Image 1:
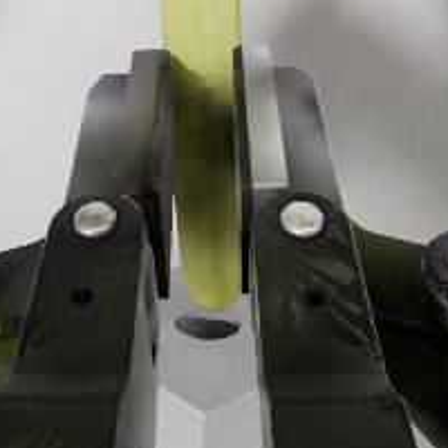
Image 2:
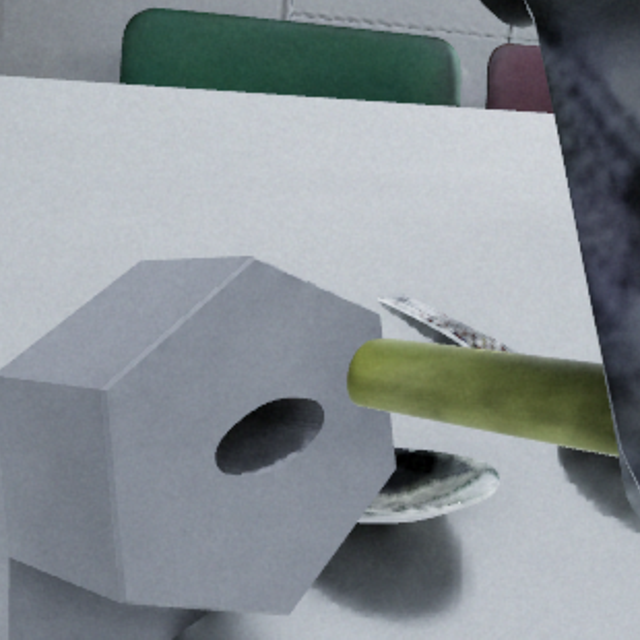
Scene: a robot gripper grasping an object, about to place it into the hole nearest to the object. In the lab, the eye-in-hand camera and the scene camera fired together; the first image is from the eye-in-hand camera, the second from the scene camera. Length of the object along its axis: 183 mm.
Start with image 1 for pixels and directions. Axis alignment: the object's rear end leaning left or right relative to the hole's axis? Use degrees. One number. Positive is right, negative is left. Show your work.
Leading end at (213, 298)
50 mm back along its center line: (203, 87)
If it were straight, that would be at (226, 100)
The difference has a component of 23.5 px left
At about 5.61 px/mm, that's 23.5 / 5.61 = 4.2 mm
Its rear end leans asin(4.2 / 50) = 5° that way, so its leading end points right
=> -5
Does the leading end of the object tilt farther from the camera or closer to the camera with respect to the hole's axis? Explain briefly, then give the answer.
If it were straight, the object would be seen about 40° from end-on
It's seen about 45° from end-on
Its rear end leans 45 - 40 = 5° farther from the camera, so its leading end points closer to the camera
=> closer
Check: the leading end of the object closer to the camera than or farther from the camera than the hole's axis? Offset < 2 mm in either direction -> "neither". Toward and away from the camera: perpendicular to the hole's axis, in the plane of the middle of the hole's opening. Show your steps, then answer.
Image 1: leading end at (213, 298), hole at (207, 324)
Image 2: leading end at (370, 370), hole at (273, 435)
Let g be the gap along the axis, d the offset away from image 1's camera, and s the offset to the right in image 1
s ≈ 1.0 mm
In image 1 it looks 5.2 mm out along the axis: 0.62 g + 0.78 d = 5.2
In image 2 it looks -8.1 mm across the axis (down is positive): 0.91 d + 0.4 s = -8.1
Solving: g = 20.1 mm, d = -9.3 mm
=> closer
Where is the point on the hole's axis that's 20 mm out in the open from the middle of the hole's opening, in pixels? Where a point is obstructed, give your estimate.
(211, 264)
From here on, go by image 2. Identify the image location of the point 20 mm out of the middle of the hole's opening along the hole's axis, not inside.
(383, 452)
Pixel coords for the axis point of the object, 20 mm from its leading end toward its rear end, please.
(523, 392)
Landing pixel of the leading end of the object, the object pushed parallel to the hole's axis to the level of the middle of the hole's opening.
(260, 361)
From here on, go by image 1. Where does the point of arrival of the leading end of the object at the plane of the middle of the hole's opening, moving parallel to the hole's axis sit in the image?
(210, 360)
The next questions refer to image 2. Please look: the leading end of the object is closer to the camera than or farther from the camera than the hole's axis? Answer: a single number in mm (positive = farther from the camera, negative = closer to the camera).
-4.2
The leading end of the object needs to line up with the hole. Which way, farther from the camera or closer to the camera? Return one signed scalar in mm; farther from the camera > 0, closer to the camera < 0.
4.2
